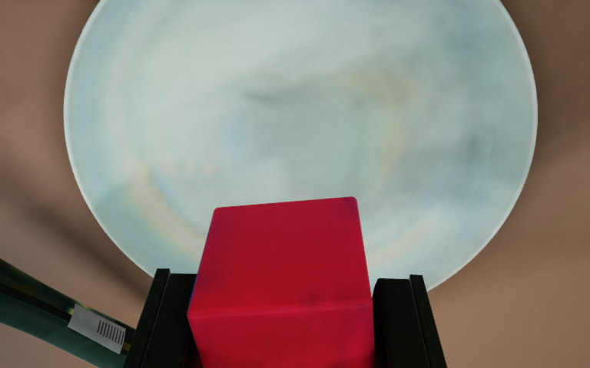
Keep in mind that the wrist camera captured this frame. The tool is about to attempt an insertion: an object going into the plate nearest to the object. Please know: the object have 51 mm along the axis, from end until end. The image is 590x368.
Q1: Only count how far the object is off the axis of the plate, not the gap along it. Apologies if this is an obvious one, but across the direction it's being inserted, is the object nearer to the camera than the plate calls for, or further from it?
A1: further
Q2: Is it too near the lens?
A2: No
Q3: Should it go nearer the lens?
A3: Yes
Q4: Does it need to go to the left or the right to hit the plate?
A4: right
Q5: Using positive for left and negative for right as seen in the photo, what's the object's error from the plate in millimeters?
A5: +2 mm
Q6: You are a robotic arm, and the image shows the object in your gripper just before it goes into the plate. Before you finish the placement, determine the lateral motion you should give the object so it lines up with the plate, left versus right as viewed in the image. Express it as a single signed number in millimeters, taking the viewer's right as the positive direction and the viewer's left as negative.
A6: +2 mm
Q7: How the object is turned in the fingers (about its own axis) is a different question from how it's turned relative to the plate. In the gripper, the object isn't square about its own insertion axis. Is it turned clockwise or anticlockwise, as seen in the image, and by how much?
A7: anticlockwise, 7.9°
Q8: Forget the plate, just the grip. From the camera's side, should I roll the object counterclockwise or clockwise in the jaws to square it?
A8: clockwise
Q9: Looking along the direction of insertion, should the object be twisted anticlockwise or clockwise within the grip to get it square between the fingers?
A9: clockwise
